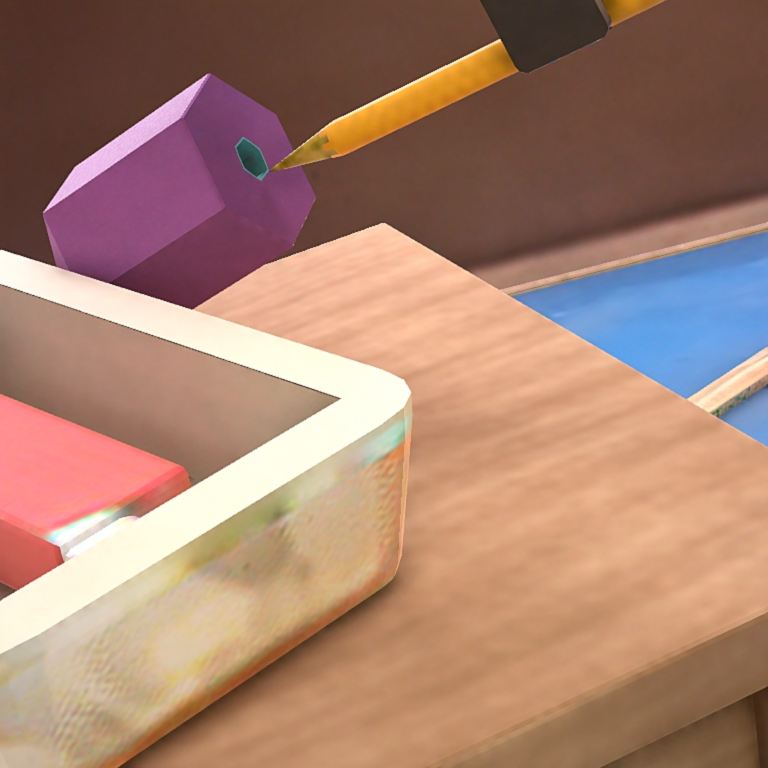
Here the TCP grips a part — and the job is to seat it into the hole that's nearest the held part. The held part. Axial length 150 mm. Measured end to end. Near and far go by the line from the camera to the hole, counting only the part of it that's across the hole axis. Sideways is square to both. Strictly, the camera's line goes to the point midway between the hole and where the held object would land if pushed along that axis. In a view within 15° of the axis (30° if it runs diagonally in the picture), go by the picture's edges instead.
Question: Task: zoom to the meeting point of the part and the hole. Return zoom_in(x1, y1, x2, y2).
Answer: zoom_in(230, 40, 440, 250)
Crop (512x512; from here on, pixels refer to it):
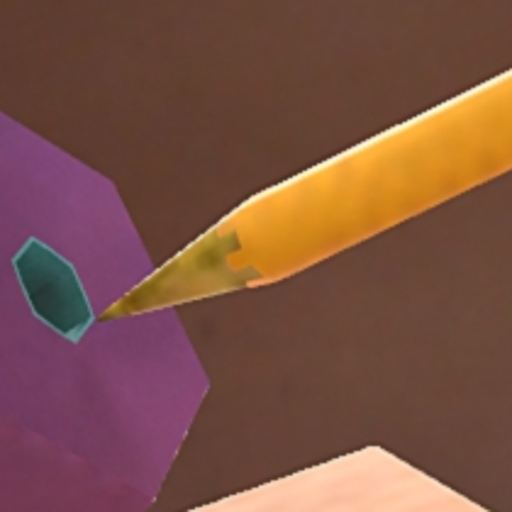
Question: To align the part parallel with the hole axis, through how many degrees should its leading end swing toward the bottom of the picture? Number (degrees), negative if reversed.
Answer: 7
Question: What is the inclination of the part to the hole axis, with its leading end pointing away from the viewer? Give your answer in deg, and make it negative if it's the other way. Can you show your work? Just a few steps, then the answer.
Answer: If it were straight, the part would be seen about 61° from end-on
It's seen about 66° from end-on
Its back end leans 66 - 61 = 5° away from the viewer, so its leading end points toward the viewer
Final answer: -5
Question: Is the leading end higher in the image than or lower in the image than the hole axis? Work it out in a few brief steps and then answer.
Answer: Leading end at (97, 320), hole at (53, 289)
Gap along the axis ≈ 2.7 mm
Pushed straight in, it lands at (76, 333)
Its miss has a component of 49.8 px toward the bottom of the picture
Scale that way ≈ 10.52 px/mm
Offset = 49.8 / 10.52 = 4.7 mm
Final answer: Lower
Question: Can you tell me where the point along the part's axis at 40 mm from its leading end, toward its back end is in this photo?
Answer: (455, 146)
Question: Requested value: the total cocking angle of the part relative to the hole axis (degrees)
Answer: 9 degrees
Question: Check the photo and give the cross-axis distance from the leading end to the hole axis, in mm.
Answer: 4.8 mm
